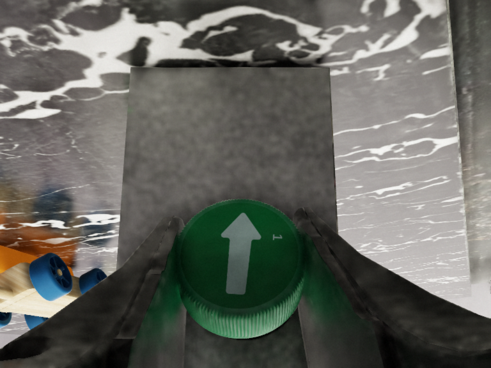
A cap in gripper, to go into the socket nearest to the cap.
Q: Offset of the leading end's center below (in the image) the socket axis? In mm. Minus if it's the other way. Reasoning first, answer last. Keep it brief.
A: Leading end at (241, 277), socket at (244, 279)
Gap along the axis ≈ 22.9 mm
Pushed straight in, it lands at (241, 291)
Its miss has a component of 11.7 px toward the bottom of the picture
Scale that way ≈ 3.64 px/mm
Offset = 11.7 / 3.64 = 3.2 mm
So: +3.2

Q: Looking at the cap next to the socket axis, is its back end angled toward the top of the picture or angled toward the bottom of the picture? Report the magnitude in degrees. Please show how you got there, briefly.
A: Leading end at (241, 277)
10 mm back along its center line: (239, 258)
If it were straight, that would be at (241, 270)
The difference has a component of 11.7 px toward the top of the picture
At about 4.47 px/mm, that's 11.7 / 4.47 = 2.6 mm
Its back end leans asin(2.6 / 10) = 15° that way, so its leading end points toward the bottom of the picture
So: up, 15°
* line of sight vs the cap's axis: 25°
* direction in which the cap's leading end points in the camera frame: [0.02, 0.56, 0.83]
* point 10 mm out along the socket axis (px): (244, 273)
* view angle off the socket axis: 9°
